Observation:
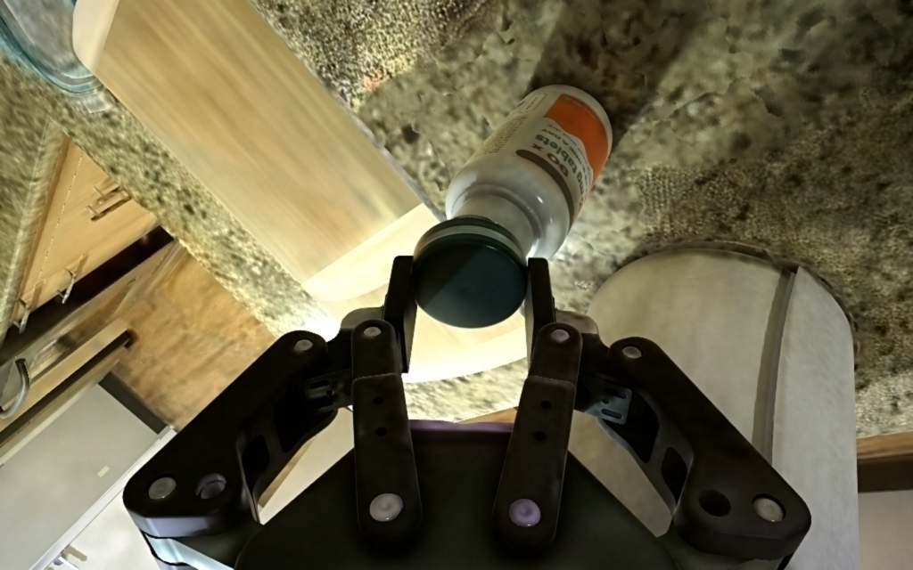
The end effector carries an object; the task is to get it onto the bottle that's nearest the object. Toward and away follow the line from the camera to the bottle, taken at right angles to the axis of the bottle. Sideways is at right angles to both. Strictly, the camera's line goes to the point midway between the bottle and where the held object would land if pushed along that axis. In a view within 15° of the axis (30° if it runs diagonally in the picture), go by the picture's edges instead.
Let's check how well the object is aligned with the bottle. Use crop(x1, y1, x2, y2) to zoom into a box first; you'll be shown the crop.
crop(420, 140, 600, 320)
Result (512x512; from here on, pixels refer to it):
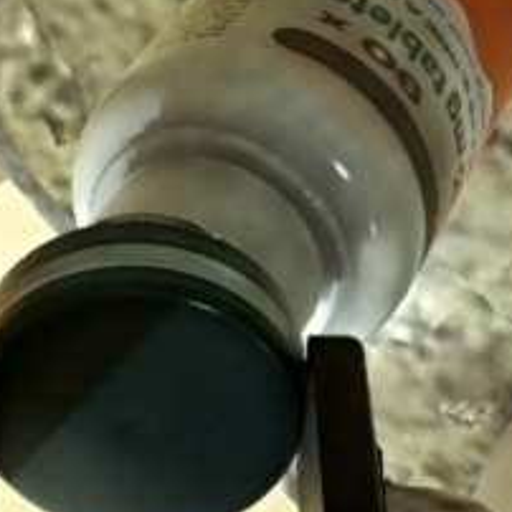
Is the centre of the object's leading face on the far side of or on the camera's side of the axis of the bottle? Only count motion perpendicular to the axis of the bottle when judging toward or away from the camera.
Camera's side
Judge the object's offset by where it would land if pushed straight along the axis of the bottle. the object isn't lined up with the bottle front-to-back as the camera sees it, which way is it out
forward, toward the camera
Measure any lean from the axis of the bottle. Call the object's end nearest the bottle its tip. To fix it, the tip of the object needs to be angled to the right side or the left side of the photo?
It needs to be angled to the right side.
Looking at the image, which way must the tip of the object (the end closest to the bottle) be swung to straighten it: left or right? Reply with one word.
right
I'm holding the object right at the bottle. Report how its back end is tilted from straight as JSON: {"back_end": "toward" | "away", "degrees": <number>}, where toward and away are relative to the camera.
{"back_end": "toward", "degrees": 10}
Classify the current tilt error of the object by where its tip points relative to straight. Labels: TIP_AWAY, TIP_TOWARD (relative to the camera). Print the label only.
TIP_AWAY
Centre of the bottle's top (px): [169, 317]
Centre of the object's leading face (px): [141, 353]
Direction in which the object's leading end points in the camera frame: [0.07, -0.65, 0.75]
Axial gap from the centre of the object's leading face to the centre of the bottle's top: 10.1 mm
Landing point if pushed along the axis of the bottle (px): [172, 308]
